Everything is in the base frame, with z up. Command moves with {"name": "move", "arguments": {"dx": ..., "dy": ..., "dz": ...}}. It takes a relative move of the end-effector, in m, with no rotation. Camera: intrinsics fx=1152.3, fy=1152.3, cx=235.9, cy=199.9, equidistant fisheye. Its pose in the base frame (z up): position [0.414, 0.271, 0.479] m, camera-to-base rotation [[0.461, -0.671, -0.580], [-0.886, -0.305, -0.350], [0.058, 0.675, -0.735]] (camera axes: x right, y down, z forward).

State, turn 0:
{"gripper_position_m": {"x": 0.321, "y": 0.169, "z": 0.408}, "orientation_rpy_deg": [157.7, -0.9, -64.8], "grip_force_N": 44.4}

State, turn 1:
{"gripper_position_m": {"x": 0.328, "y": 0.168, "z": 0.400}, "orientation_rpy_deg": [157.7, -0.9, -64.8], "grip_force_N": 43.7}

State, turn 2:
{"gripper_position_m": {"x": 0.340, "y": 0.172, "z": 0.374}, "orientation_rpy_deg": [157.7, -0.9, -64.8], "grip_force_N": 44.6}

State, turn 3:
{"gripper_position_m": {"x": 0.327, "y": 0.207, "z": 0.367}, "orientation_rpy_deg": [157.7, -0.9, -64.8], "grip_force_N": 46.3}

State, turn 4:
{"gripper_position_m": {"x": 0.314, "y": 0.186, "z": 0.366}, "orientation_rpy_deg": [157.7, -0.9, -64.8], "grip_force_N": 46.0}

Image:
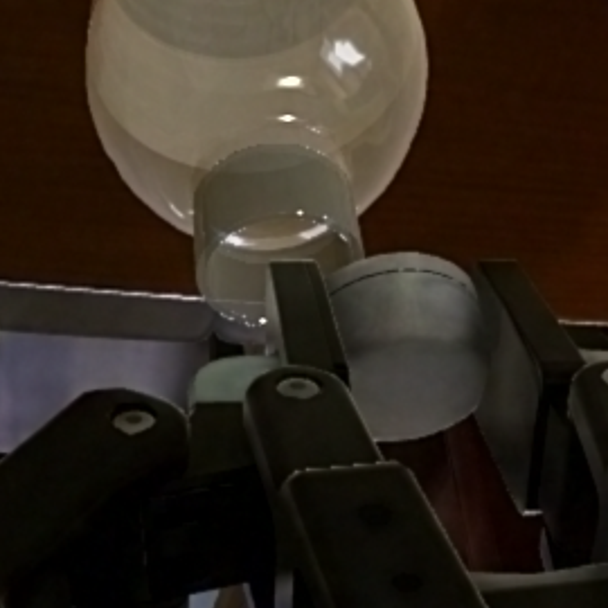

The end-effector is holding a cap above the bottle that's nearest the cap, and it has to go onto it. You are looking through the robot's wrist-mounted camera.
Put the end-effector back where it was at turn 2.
{"name": "move", "arguments": {"dx": 0.026, "dy": -0.014, "dz": 0.008}}

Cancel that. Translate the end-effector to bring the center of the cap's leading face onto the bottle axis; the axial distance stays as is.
{"name": "move", "arguments": {"dx": -0.007, "dy": 0.014, "dz": 0.000}}

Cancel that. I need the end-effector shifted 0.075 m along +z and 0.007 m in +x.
{"name": "move", "arguments": {"dx": 0.007, "dy": 0.000, "dz": 0.075}}
